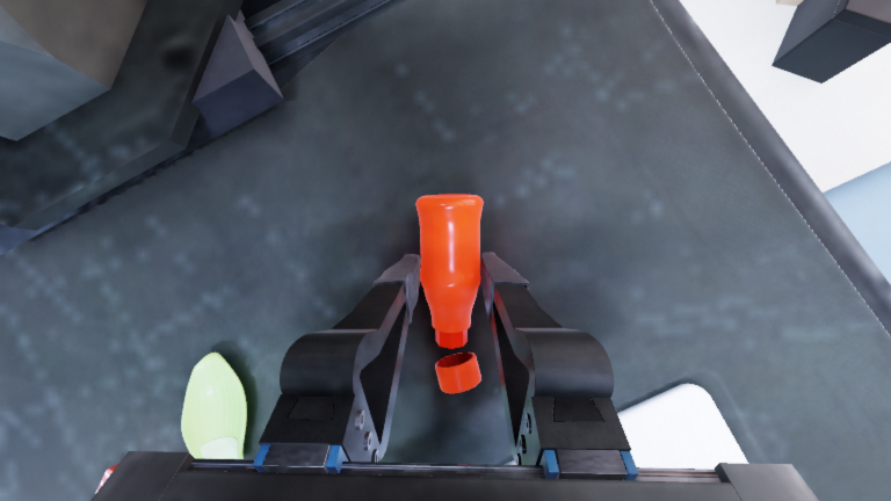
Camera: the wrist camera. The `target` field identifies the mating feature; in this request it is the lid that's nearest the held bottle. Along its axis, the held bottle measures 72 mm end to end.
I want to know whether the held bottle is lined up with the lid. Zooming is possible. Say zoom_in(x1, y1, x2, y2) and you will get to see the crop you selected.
zoom_in(390, 240, 550, 400)
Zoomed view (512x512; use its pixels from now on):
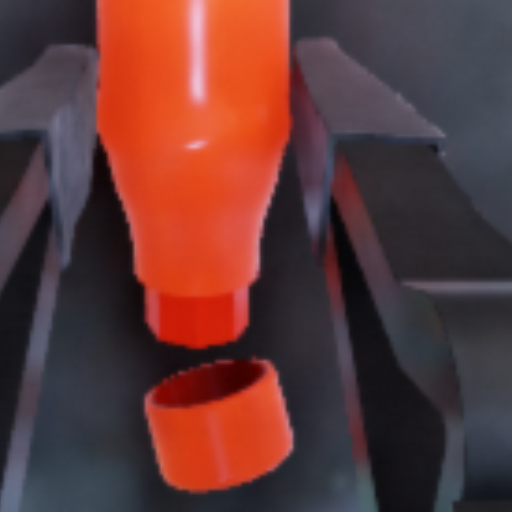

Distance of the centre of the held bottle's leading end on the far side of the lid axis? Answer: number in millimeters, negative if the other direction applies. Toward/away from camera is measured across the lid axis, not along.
6

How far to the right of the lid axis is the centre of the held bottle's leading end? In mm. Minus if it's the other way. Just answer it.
1

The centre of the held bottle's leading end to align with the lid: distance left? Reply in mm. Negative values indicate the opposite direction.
1

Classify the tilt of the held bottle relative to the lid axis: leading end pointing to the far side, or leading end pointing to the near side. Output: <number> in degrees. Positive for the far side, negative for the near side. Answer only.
15

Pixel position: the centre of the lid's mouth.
[208, 383]

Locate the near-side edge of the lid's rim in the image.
[213, 401]

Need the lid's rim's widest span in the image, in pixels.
115

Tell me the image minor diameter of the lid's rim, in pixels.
35

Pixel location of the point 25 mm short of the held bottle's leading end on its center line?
[195, 171]

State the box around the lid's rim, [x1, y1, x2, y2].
[153, 361, 264, 407]

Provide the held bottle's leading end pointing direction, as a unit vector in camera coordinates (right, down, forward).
[0.02, 0.97, 0.22]

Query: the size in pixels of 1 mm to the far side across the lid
2.0

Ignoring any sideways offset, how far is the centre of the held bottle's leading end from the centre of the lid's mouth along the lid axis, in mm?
8 mm

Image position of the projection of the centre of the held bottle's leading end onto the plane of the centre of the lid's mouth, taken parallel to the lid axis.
[210, 371]

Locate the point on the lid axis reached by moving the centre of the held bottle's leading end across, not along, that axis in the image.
[195, 332]
